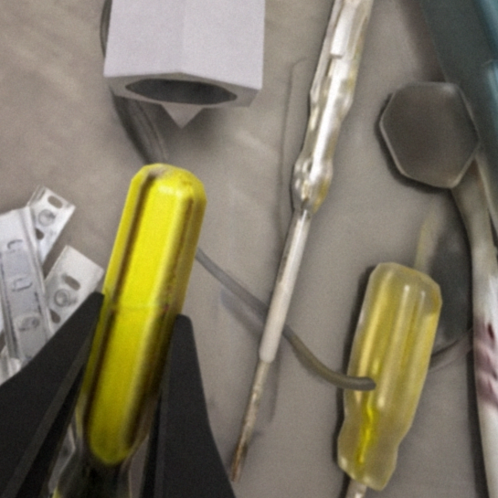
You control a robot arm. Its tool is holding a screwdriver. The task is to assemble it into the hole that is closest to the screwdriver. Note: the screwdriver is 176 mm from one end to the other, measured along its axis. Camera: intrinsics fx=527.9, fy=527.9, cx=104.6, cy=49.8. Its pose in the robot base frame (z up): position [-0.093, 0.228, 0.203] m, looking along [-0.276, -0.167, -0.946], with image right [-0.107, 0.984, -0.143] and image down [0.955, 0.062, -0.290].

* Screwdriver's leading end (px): [173, 167]
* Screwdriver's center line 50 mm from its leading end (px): [126, 367]
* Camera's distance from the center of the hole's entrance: 14.1 cm
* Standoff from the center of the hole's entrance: 19.4 mm
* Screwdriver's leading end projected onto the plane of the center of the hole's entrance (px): [179, 92]

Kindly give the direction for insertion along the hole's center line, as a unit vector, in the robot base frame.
[-1.00, 0.01, 0.00]

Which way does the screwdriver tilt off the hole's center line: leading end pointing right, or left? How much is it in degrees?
Right, 9°

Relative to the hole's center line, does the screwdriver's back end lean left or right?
Left

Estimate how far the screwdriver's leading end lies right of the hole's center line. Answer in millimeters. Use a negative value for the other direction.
-0.2

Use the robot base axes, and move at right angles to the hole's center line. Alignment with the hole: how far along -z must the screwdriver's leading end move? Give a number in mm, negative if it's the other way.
0.7

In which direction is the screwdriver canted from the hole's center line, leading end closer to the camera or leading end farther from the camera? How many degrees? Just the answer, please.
Closer, 11°

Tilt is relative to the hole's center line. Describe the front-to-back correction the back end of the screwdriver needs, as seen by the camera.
Leaning toward the camera

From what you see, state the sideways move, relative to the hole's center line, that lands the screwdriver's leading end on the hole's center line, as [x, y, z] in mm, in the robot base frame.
[0.0, 0.2, -0.7]
